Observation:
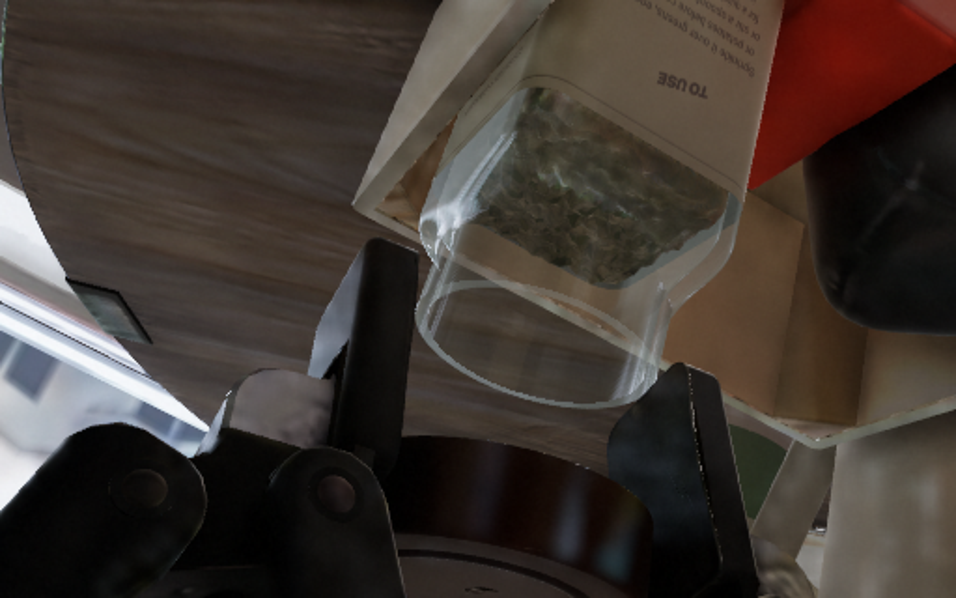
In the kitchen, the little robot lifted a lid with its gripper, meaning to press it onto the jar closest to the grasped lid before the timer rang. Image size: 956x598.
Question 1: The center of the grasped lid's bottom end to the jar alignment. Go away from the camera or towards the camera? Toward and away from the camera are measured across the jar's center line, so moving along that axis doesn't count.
away
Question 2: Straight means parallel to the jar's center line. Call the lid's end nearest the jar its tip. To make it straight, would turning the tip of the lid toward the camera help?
Yes
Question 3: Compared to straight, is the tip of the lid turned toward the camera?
No
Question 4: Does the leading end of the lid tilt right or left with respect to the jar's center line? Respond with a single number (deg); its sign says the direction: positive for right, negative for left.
-6
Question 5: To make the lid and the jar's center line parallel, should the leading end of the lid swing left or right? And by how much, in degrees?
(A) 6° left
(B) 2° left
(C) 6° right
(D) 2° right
C
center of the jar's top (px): (533, 349)
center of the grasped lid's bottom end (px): (491, 503)
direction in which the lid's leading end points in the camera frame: [0.17, -0.85, 0.50]
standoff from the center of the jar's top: 27 mm
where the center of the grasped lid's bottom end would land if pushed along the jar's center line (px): (541, 333)
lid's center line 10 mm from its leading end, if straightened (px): (470, 573)
